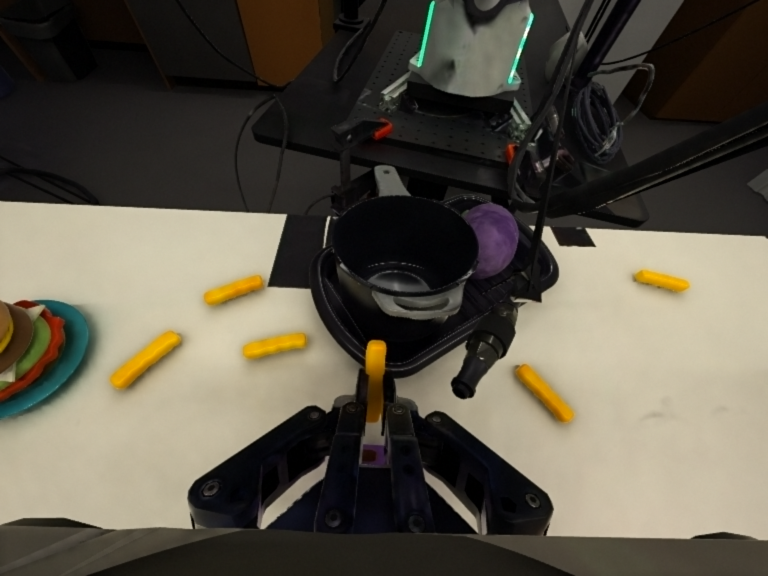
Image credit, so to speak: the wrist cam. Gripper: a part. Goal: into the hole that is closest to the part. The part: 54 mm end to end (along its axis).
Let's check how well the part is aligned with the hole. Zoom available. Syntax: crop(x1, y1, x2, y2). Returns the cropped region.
crop(280, 340, 450, 510)
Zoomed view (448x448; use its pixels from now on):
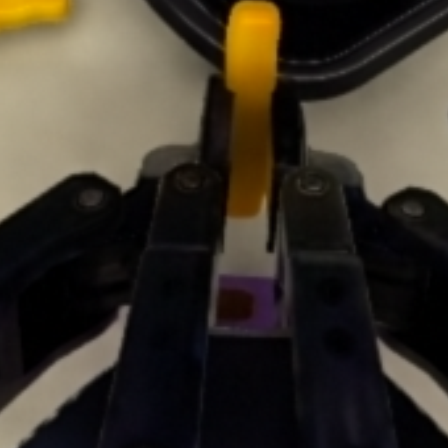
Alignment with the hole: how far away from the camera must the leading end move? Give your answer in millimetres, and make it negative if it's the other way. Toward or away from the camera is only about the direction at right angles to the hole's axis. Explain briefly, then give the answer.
Leading end at [239, 209], hole at [224, 303]
Gap along the axis ≈ 20.7 mm
Pushed straight in, it lands at [232, 294]
Its miss has a component of 10.0 px away from the camera
Scale that way ≈ 2.16 px/mm
Offset = 10.0 / 2.16 = 4.6 mm
=> -4.6
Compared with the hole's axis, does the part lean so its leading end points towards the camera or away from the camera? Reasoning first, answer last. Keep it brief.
If it were straight, the part would be seen about 68° from end-on
It's seen about 56° from end-on
Its tail end leans 68 - 56 = 12° towards the camera, so its leading end points away from the camera
=> away
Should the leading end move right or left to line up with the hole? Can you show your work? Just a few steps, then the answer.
Leading end at [239, 209], hole at [224, 303]
Gap along the axis ≈ 20.7 mm
Pushed straight in, it lands at [232, 294]
Its miss has a component of 7.8 px right
Scale that way ≈ 4.06 px/mm
Offset = 7.8 / 4.06 = 1.9 mm
=> left
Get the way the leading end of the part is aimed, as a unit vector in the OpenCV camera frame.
[-0.08, 0.98, 0.16]
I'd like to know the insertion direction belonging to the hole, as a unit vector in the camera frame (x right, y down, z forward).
[-0.08, 1.00, -0.05]
